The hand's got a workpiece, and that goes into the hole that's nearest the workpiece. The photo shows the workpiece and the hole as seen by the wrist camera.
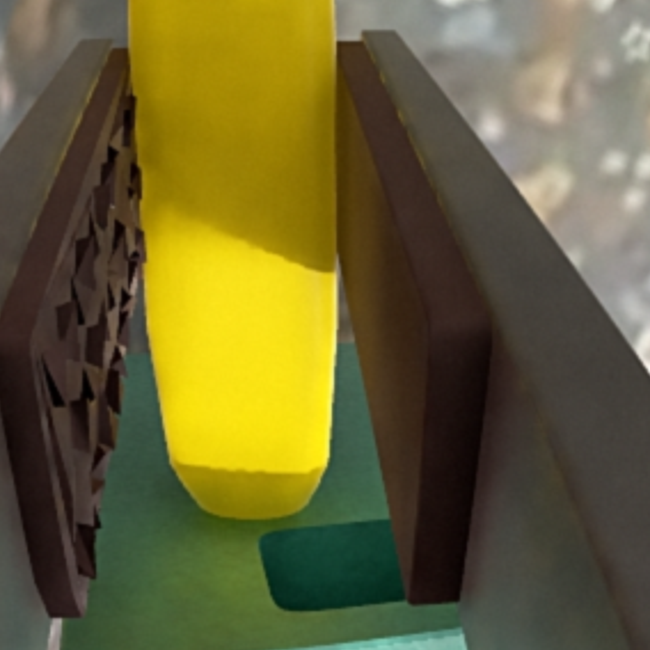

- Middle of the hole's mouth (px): [364, 560]
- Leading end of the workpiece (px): [253, 491]
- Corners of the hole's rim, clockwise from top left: [254, 531], [437, 513], [485, 589], [275, 615]
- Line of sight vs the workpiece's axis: 53°
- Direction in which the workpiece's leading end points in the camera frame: [0.01, 0.89, 0.45]
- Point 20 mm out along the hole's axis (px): [365, 376]
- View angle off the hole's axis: 59°
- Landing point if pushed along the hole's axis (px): [253, 504]
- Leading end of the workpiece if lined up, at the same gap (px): [364, 546]
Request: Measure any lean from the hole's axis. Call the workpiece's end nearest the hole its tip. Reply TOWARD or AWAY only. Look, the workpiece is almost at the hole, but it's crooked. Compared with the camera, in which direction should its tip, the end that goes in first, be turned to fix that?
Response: TOWARD
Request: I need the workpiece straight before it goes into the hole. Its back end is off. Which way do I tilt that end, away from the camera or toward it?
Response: Away from the camera.
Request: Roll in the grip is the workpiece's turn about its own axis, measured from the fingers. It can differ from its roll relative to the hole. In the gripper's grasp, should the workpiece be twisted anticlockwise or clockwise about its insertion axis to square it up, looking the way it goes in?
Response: Anticlockwise
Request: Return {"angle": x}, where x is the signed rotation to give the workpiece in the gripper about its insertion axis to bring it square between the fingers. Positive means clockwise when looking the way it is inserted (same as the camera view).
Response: {"angle": -5}
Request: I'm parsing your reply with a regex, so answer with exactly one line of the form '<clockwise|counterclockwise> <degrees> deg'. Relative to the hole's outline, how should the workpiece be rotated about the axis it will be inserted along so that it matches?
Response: counterclockwise 11 deg
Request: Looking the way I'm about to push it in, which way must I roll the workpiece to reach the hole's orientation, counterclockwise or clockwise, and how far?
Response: Counterclockwise, 11°.
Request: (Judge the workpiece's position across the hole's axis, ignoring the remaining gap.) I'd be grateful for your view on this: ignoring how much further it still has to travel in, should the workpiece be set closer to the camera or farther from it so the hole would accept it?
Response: closer
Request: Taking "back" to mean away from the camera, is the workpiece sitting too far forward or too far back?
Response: too far back
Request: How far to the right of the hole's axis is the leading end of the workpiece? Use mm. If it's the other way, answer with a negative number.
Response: -11.7
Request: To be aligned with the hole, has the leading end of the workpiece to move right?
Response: Yes
